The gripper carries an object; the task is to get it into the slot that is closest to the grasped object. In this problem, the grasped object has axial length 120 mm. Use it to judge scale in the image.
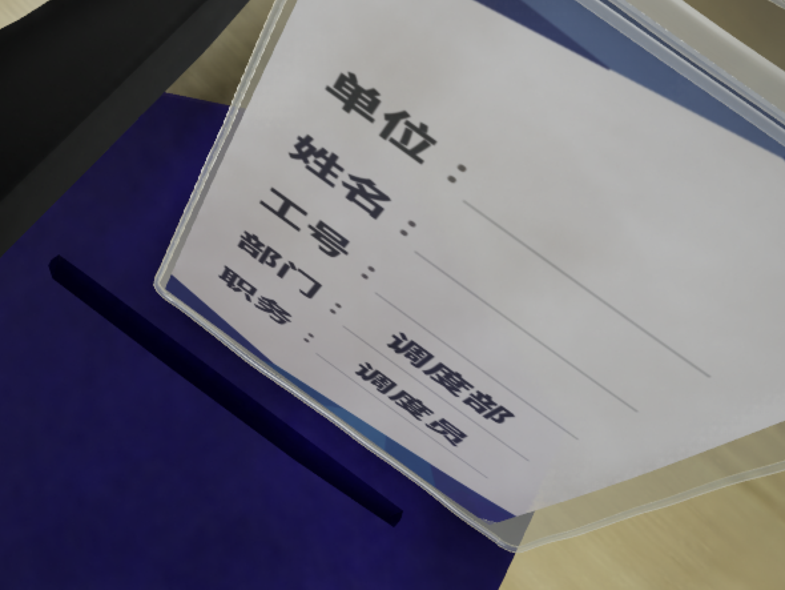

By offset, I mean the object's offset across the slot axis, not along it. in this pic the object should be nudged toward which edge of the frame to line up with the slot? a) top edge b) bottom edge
a
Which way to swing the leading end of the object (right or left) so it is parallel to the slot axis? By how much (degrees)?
0°
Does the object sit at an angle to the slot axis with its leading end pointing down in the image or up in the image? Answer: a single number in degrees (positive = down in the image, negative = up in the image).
1
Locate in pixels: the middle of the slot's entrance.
(222, 391)
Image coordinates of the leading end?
(329, 419)
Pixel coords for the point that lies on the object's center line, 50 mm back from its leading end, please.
(458, 315)
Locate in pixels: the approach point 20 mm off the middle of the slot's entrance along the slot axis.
(251, 358)
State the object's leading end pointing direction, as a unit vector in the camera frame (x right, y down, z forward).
[-0.29, 0.44, 0.85]
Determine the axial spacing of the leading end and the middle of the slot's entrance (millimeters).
14.3 mm
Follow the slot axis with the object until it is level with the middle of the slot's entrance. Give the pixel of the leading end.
(303, 438)
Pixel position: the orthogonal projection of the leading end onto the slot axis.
(242, 368)
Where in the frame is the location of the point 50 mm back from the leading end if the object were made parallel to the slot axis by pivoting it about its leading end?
(457, 322)
